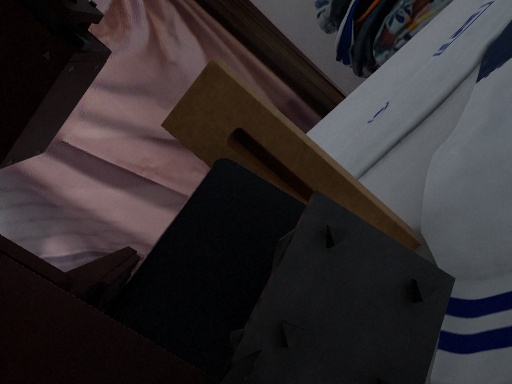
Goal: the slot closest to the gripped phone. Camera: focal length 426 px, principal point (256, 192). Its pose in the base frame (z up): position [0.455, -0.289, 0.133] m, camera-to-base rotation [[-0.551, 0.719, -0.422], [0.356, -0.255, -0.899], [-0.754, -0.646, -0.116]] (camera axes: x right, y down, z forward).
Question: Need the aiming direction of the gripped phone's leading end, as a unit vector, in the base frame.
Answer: [-0.86, -0.51, 0.05]
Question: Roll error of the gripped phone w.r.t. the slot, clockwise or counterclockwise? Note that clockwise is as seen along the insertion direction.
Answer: Counterclockwise
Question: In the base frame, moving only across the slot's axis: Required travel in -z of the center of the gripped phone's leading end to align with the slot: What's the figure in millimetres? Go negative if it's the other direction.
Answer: -0.2
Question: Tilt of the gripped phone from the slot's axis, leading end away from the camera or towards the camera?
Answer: Towards
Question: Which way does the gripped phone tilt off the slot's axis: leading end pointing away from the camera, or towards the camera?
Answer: Towards
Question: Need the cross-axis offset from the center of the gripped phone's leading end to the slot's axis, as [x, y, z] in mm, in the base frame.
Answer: [0.1, -0.1, 0.2]
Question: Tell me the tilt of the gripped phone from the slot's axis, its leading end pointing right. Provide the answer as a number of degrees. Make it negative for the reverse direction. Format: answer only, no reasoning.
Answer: 5.6
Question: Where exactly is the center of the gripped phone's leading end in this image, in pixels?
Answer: (276, 190)
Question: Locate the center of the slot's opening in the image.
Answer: (279, 175)
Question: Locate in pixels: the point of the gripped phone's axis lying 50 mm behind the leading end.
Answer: (252, 246)
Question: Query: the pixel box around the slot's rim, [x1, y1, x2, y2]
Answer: [228, 127, 328, 220]
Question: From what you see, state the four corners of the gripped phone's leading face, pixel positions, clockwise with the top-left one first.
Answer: (228, 155), (329, 217), (323, 225), (222, 164)
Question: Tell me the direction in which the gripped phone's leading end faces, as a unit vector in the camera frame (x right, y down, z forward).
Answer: [0.26, -0.52, 0.82]
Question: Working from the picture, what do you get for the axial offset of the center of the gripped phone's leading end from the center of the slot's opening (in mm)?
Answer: 32.9 mm
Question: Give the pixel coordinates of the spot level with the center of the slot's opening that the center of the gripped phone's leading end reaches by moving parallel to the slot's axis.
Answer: (279, 175)
